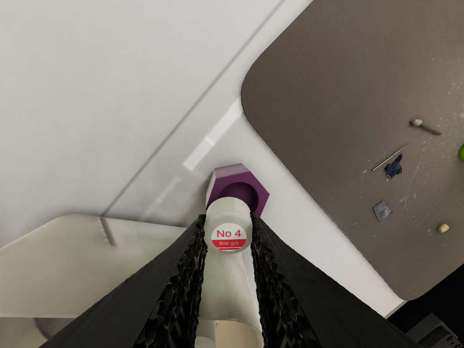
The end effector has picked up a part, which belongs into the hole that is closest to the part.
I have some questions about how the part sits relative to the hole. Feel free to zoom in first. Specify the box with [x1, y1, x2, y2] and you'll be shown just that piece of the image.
[160, 140, 280, 260]
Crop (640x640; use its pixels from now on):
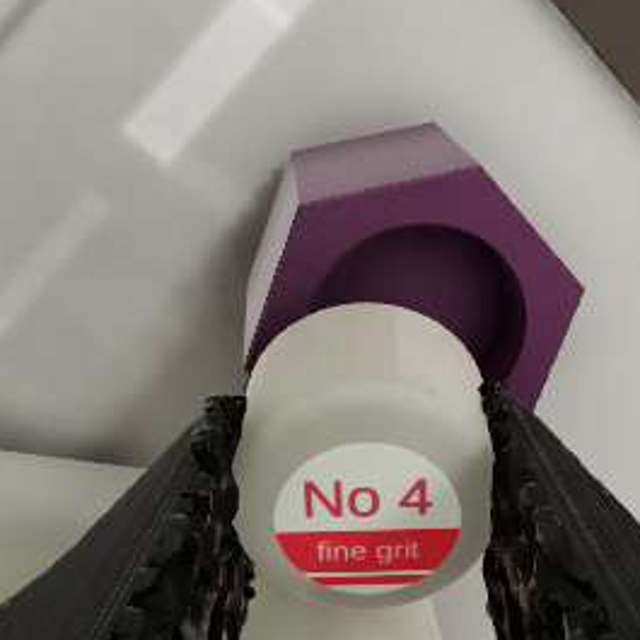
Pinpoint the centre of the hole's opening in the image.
(418, 330)
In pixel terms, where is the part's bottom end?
(366, 408)
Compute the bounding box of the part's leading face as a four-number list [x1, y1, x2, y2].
[245, 301, 485, 505]
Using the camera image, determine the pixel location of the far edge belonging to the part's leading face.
(397, 501)
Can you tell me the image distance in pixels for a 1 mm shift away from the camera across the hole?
6.3
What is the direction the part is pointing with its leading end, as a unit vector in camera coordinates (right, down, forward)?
[-0.02, -0.33, 0.94]
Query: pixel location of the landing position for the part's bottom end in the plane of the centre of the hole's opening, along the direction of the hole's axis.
(354, 356)
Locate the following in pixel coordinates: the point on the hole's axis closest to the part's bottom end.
(438, 378)
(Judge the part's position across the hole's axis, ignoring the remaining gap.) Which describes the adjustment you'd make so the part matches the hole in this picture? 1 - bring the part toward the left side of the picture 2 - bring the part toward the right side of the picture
2
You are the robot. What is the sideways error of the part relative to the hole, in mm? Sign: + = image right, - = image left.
-9.9 mm
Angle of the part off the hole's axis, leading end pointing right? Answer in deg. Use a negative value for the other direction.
7.7
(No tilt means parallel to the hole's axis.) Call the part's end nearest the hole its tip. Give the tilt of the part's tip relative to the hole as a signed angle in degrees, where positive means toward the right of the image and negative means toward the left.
+7.7°
